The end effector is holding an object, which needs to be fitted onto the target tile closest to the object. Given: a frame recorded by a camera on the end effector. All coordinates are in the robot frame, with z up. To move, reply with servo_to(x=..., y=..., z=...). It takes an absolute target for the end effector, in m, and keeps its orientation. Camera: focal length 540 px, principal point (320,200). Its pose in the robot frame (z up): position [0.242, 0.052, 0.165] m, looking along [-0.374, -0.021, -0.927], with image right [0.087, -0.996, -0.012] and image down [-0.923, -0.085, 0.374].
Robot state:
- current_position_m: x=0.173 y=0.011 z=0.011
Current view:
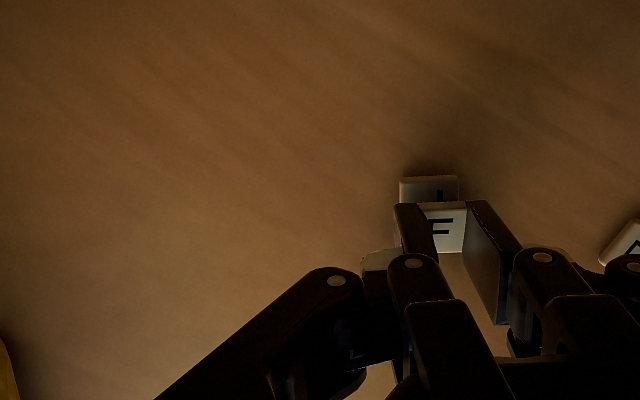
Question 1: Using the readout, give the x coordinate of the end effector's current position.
0.173

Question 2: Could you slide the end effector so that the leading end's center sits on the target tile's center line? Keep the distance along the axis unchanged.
servo_to(x=0.177, y=0.013, z=0.011)

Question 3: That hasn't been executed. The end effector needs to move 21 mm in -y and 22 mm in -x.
servo_to(x=0.151, y=-0.010, z=0.011)
